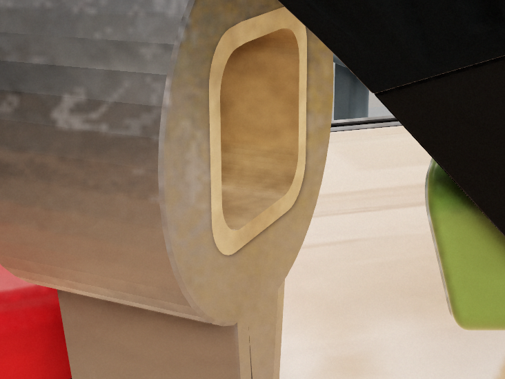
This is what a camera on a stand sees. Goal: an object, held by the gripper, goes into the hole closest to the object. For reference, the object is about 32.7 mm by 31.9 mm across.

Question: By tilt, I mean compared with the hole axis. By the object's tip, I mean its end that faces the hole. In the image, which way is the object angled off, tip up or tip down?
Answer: Tip down

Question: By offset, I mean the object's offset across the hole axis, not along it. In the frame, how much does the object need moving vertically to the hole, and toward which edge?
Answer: 11.0 mm, toward the top edge

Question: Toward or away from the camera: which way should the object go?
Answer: Away from the camera

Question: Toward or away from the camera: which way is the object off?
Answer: Toward the camera

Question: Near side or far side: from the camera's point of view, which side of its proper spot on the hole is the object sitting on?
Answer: Near side
